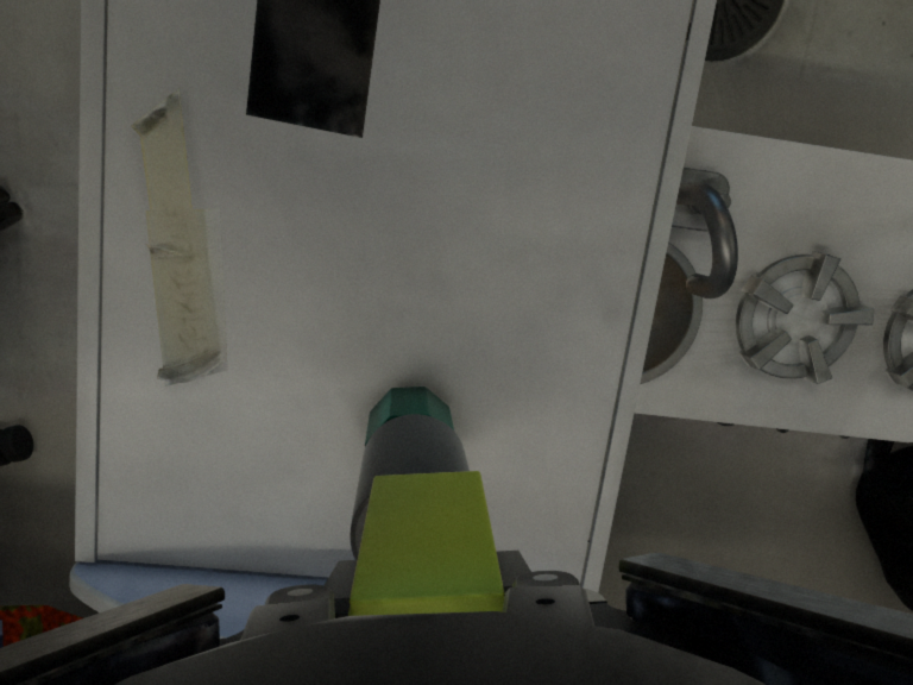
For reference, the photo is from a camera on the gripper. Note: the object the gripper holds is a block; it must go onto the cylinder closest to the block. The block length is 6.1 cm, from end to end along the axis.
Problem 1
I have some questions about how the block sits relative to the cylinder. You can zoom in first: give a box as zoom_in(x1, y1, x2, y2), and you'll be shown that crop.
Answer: zoom_in(260, 285, 660, 685)
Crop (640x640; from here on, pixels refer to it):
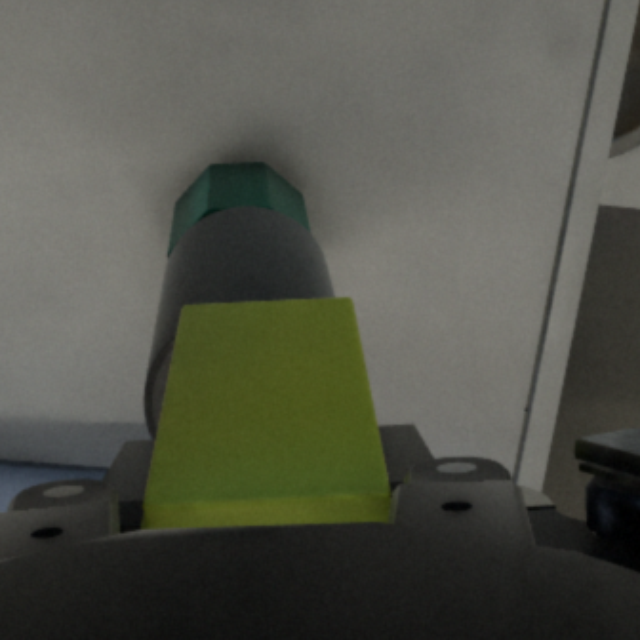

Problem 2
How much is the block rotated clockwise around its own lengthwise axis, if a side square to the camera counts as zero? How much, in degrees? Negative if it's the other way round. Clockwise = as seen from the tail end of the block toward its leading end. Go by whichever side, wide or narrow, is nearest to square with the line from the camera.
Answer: -2.1

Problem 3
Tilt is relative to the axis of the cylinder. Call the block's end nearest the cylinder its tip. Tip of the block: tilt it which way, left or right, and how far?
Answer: 1.9° to the left

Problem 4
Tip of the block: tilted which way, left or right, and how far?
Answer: 1.9° to the right
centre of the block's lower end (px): (270, 379)

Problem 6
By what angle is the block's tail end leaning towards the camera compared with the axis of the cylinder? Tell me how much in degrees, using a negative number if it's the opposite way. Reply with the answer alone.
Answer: 2.0

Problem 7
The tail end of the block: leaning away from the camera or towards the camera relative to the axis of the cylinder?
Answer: towards
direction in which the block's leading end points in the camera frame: [-0.04, -0.20, 0.98]
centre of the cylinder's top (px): (250, 403)

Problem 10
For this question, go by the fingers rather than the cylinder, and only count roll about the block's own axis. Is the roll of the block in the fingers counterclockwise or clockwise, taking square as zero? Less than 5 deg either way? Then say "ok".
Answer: ok

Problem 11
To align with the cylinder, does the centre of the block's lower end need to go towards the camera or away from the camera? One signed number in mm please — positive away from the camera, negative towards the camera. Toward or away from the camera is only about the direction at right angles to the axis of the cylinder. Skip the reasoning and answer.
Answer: 20

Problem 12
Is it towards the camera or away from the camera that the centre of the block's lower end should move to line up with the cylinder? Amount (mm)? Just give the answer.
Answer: away, 20 mm
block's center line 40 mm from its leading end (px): (271, 512)
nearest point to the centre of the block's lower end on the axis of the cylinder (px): (253, 484)
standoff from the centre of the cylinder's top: 29 mm
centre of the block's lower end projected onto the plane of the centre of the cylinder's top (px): (265, 309)
